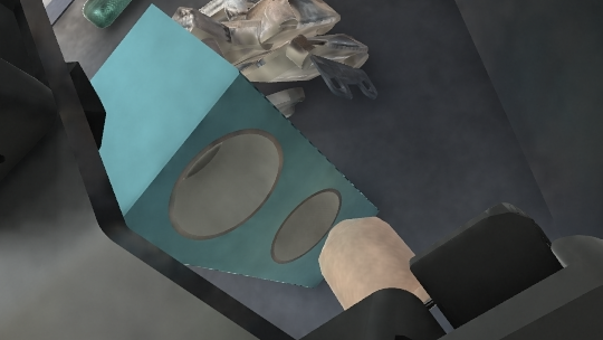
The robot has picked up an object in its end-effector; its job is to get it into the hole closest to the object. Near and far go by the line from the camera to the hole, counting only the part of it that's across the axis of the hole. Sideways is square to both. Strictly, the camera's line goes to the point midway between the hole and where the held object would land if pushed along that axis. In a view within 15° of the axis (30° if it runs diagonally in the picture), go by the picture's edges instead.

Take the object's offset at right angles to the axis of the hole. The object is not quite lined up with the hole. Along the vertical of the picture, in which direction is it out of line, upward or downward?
Upward
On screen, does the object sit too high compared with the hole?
Yes
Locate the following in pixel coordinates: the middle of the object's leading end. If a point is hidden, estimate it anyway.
(339, 227)
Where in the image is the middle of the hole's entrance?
(308, 227)
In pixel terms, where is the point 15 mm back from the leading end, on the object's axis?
(362, 258)
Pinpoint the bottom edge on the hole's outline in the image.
(279, 259)
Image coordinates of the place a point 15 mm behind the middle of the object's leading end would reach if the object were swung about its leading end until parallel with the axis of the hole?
(368, 252)
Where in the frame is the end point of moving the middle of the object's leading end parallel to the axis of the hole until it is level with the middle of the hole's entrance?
(322, 212)
